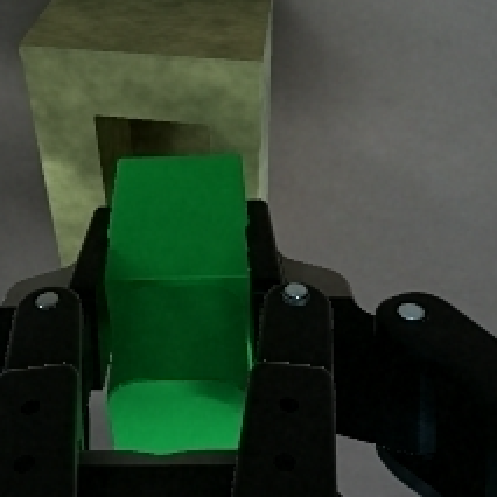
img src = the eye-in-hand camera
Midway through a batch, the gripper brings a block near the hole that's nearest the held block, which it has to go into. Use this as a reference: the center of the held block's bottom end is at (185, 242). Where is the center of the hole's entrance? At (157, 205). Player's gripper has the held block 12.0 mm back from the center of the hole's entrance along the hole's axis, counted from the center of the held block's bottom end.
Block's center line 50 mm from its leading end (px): (184, 435)
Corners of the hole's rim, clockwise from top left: (93, 114), (209, 125), (214, 284), (115, 271)
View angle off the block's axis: 48.7°
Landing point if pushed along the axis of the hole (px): (193, 209)
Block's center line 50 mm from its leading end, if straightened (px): (143, 433)
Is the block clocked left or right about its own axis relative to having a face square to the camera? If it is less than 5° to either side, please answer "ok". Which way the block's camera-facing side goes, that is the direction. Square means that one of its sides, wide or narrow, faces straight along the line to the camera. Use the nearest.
ok
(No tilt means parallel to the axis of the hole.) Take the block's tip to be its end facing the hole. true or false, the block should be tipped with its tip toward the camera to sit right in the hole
true
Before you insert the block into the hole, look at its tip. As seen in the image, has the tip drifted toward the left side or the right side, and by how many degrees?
The left side, 9.7 degrees
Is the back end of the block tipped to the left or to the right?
right
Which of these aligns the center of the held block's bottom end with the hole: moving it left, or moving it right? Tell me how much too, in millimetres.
Left, 10.3 mm
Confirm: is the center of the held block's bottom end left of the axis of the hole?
No
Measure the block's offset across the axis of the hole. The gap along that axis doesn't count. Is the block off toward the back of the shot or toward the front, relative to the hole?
Toward the front
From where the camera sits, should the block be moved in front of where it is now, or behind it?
behind
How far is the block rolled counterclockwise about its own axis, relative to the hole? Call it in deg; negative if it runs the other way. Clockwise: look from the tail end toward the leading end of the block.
0.5
